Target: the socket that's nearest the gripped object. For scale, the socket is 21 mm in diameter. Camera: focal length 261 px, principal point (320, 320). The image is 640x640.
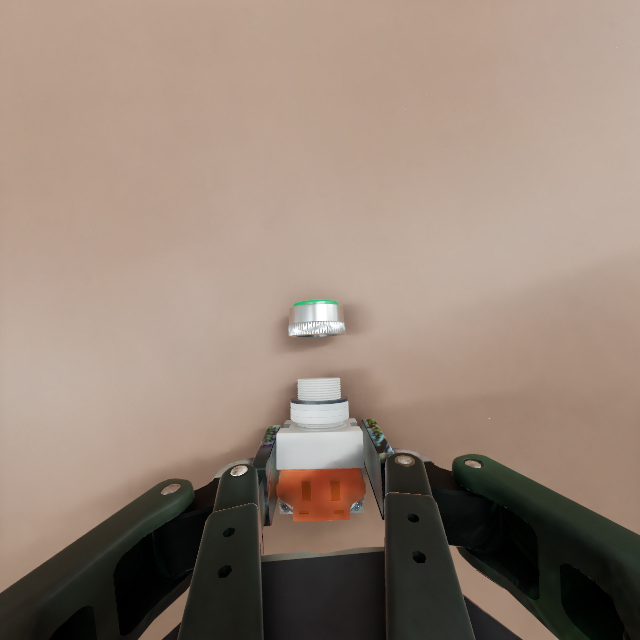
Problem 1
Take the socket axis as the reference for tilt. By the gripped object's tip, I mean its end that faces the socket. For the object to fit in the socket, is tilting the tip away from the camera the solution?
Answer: No
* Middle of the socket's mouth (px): (317, 335)
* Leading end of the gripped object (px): (318, 378)
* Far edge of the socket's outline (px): (317, 336)
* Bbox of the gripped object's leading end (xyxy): [297, 377, 340, 379]
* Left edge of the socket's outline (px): (295, 336)
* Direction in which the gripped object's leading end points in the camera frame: [-0.03, -0.98, 0.18]
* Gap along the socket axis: 21.1 mm
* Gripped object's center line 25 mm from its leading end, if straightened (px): (321, 431)
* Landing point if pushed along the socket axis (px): (317, 335)
